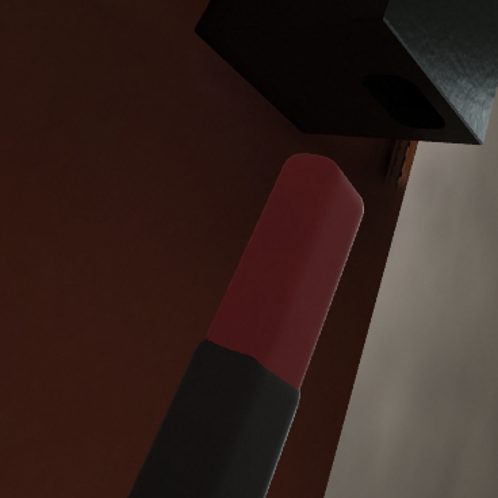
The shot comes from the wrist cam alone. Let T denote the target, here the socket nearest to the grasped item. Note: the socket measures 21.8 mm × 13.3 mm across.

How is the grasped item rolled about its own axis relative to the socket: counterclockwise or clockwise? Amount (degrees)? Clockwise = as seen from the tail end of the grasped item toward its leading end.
9 deg clockwise
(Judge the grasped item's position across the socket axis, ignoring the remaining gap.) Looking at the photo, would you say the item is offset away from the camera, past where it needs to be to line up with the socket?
No
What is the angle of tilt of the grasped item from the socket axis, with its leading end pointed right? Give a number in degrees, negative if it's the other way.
1
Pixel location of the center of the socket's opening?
[403, 102]
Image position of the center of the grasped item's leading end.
[331, 172]
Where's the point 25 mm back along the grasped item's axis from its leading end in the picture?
[280, 299]
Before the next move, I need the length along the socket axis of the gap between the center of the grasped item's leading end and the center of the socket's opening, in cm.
2.2
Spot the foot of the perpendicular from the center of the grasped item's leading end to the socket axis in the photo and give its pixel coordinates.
[372, 196]
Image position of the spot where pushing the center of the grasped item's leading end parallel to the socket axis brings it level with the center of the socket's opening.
[365, 79]
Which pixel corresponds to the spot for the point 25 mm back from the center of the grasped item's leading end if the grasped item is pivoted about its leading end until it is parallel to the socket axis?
[283, 300]
